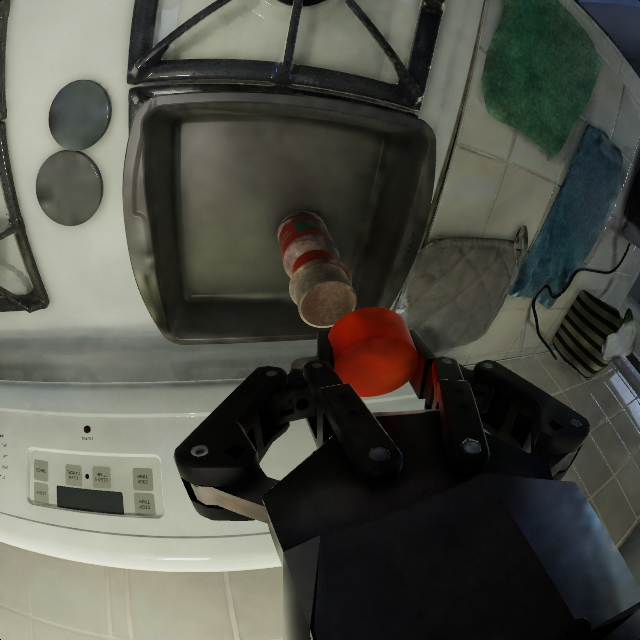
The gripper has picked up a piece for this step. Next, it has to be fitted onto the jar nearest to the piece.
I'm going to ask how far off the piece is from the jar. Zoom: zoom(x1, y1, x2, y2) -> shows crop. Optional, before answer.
zoom(290, 230, 470, 410)
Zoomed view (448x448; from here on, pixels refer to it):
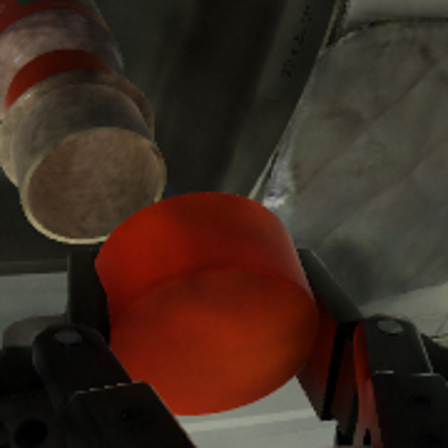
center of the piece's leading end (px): (194, 271)
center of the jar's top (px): (95, 189)
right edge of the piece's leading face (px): (291, 241)
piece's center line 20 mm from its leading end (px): (210, 342)
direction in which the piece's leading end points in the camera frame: [-0.05, -0.65, 0.76]
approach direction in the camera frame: [-0.21, -0.65, 0.73]
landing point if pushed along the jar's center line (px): (137, 151)
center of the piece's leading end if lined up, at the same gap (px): (142, 313)

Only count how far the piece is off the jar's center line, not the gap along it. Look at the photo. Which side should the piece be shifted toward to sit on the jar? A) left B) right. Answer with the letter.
A

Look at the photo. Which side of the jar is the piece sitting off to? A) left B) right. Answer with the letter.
B

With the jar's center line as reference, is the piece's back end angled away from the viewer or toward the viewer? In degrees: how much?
toward, 4.3°

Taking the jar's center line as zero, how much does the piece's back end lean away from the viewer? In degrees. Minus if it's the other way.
-4.3

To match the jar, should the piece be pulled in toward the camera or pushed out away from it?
Pushed out

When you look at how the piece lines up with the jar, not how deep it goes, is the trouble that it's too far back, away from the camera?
No

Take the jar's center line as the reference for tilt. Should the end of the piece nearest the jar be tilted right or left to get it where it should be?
left

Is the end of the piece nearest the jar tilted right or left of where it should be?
right
